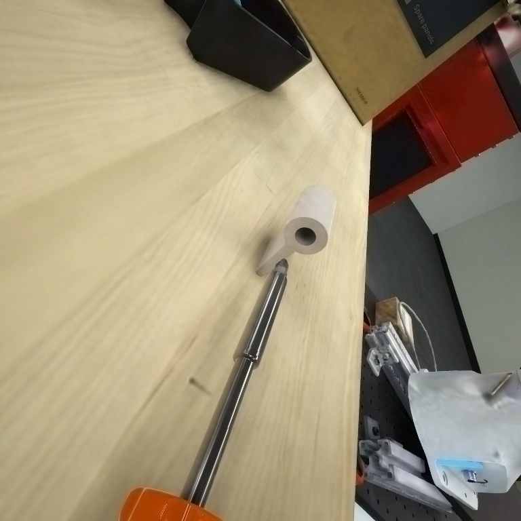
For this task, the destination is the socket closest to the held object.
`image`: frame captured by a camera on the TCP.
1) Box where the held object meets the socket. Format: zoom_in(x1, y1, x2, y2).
zoom_in(240, 190, 360, 310)
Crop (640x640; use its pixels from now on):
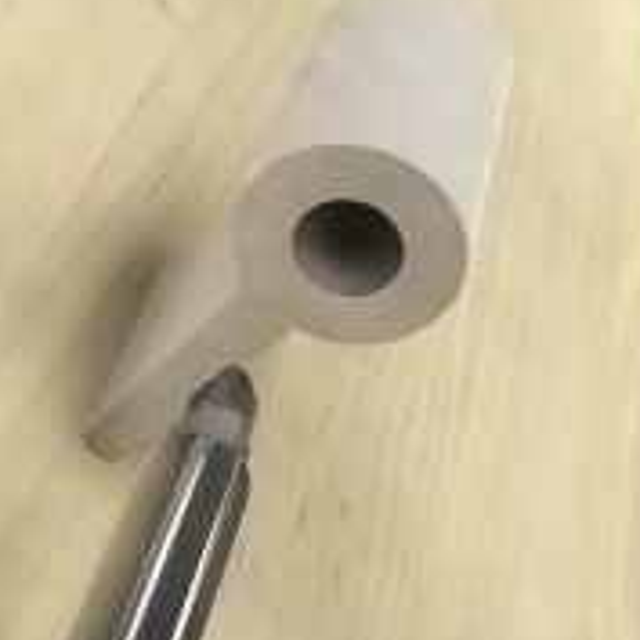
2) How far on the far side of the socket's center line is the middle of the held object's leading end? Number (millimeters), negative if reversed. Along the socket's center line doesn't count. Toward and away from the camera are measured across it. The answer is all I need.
-0.5
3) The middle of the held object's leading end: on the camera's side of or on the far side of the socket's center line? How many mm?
0.5 mm to the camera's side
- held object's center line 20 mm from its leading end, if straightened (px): (182, 510)
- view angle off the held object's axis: 39°
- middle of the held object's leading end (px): (235, 375)
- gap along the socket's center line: 27.8 mm
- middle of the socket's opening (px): (347, 249)
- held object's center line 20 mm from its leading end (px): (183, 511)
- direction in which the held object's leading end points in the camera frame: [0.29, -0.59, 0.75]
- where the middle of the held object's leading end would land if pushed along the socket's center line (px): (294, 226)
